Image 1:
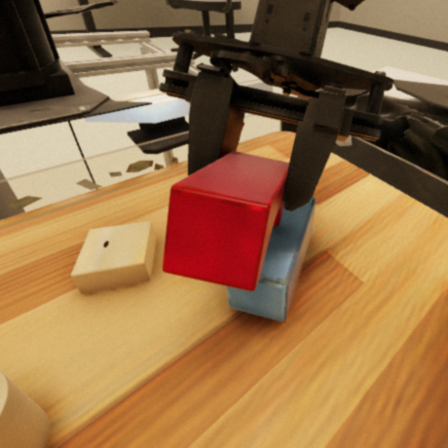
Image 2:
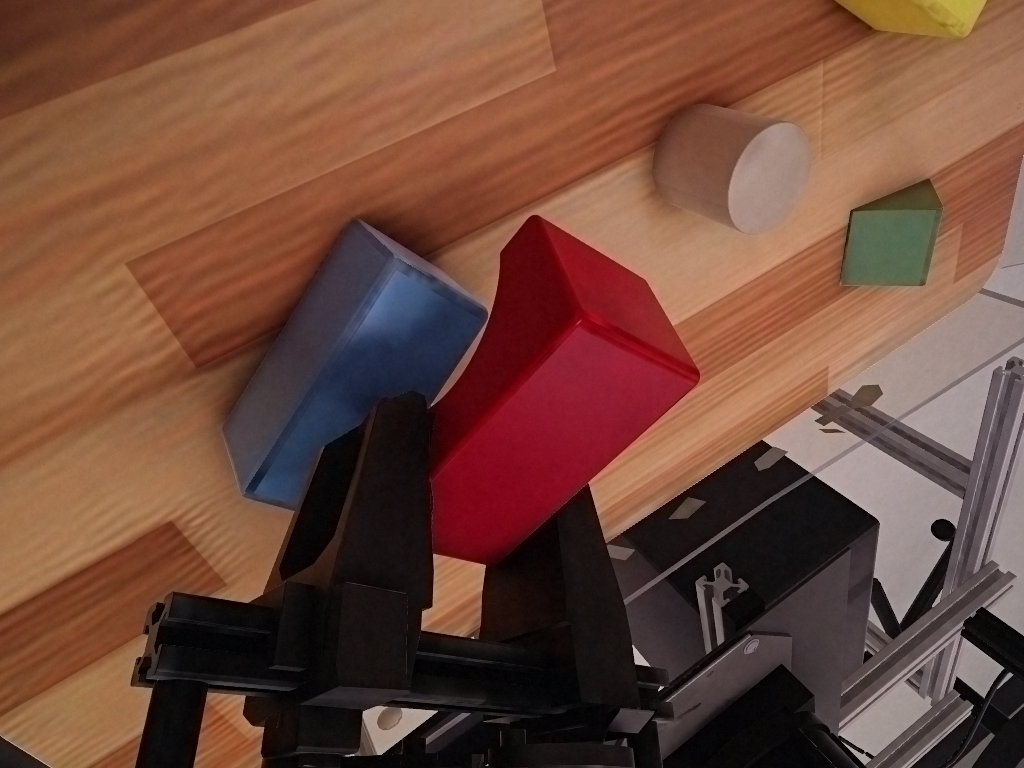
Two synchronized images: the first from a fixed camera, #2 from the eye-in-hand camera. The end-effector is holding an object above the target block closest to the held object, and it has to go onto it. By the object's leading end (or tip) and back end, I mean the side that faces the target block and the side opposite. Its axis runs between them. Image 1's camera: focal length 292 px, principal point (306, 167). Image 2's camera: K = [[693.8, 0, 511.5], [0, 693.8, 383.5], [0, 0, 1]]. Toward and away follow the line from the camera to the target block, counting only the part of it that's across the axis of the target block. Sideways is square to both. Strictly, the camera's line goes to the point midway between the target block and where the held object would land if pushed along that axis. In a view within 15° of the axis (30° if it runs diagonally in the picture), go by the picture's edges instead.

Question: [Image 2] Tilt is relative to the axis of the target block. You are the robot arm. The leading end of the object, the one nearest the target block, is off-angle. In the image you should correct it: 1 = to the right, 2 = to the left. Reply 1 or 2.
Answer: 2

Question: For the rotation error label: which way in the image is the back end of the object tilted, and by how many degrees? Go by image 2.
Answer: Left, 20°

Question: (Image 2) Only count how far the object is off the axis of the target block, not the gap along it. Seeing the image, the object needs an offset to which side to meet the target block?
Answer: The left

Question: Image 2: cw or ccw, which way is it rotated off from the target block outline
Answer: ccw

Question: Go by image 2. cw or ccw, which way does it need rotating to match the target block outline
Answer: cw

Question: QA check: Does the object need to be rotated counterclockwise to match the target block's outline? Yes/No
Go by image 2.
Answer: No

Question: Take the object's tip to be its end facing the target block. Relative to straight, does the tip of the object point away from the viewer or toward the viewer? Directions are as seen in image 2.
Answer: toward

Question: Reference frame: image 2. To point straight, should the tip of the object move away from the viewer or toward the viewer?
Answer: away

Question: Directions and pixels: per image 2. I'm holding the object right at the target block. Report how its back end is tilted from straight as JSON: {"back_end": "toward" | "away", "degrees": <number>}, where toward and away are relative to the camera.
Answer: {"back_end": "away", "degrees": 4}
